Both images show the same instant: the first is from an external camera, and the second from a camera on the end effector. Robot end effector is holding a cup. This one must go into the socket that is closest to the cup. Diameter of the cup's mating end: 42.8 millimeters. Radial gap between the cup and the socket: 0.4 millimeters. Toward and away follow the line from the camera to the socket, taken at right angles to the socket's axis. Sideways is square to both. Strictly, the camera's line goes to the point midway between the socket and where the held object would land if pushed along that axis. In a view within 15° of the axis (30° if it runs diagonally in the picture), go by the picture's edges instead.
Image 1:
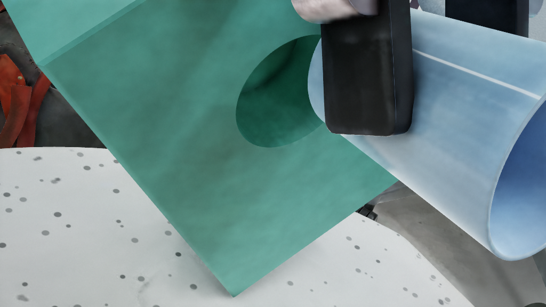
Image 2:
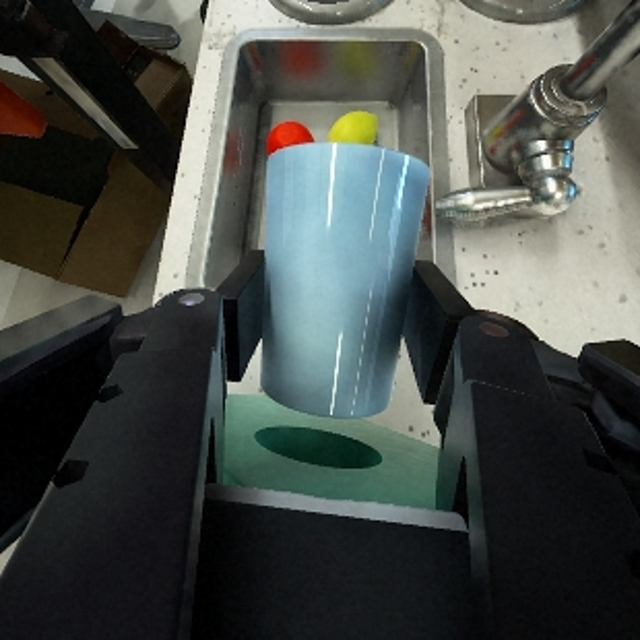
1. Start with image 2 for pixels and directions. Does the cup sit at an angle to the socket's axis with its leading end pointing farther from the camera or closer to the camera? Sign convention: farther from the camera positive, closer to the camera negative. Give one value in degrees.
13
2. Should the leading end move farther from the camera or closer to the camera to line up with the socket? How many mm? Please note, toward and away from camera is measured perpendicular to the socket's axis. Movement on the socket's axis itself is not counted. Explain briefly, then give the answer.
Image 2: leading end at [324, 390], socket at [317, 444]
Image 1: leading end at [358, 64], socket at [295, 93]
Let g be the gap along the axis, d the offset away from image 2's camera, and s the offset to the right in image 2
s ≈ 0.2 mm
In image 2 it looks 13.8 mm out along the axis: 0.97 g + 0.23 d = 13.8
In image 1 it looks 18.8 mm across the axis (right is positive): -0.81 d - 0.59 s = 18.8
Solving: g = 19.8 mm, d = -23.4 mm
Answer: 23.4 mm farther
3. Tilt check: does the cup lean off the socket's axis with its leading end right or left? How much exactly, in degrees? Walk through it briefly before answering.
Leading end at [324, 390]
50 mm back along its center line: [341, 222]
If it were straight, that would be at [343, 231]
The difference has a component of 3.2 px left
At about 3.16 px/mm, that's 3.2 / 3.16 = 1.0 mm
Its rear end leans asin(1.0 / 50) = 1° that way, so its leading end points right
Answer: 1° right
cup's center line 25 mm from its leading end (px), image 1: [422, 96]
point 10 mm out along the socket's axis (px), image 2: [321, 412]
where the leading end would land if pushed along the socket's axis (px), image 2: [315, 466]
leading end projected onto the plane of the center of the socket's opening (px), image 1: [320, 29]
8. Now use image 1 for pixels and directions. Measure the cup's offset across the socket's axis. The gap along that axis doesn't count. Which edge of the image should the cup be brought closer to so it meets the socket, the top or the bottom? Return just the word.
bottom
